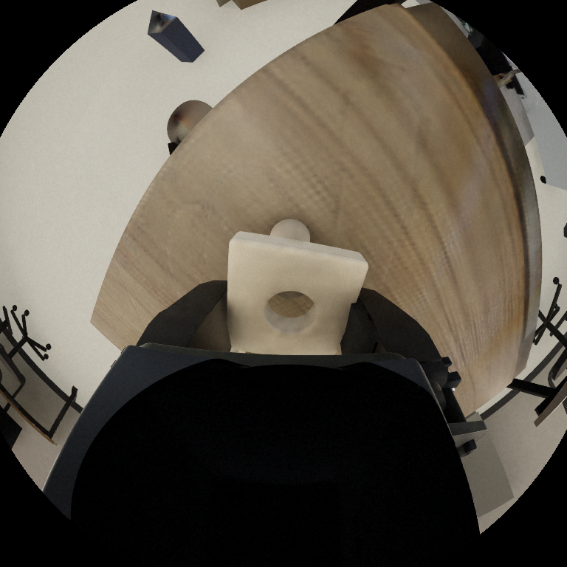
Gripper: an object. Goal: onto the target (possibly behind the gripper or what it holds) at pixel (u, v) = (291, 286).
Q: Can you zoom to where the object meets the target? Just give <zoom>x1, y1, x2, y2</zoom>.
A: <zoom>210, 180, 410, 380</zoom>
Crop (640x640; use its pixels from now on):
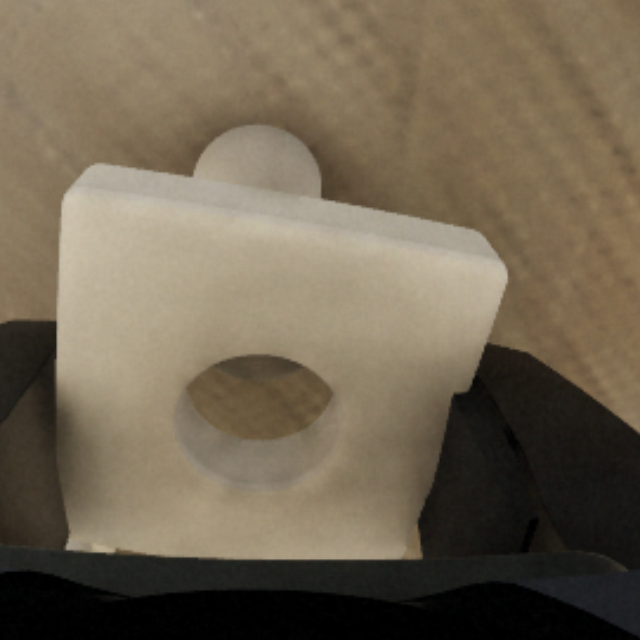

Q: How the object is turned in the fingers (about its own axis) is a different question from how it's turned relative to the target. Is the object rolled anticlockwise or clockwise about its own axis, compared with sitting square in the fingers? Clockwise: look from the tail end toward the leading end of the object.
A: Clockwise

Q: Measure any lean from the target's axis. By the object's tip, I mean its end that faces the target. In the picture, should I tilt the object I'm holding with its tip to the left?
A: Yes

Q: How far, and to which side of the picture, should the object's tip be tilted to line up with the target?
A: 2° to the left

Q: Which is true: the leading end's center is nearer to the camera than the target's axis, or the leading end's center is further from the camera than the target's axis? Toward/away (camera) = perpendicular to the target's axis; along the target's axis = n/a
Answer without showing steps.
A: Further

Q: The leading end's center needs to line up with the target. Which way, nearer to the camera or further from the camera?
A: Nearer
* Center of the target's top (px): (260, 340)
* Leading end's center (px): (256, 375)
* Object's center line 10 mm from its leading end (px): (254, 426)
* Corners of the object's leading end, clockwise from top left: (86, 158), (488, 225), (382, 533), (73, 490)
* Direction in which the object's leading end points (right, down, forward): [0.05, -0.48, 0.87]

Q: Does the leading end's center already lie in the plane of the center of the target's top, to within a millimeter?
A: Yes
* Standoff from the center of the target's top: 1 mm
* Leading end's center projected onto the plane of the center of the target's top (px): (256, 371)
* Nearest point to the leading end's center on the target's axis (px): (260, 343)
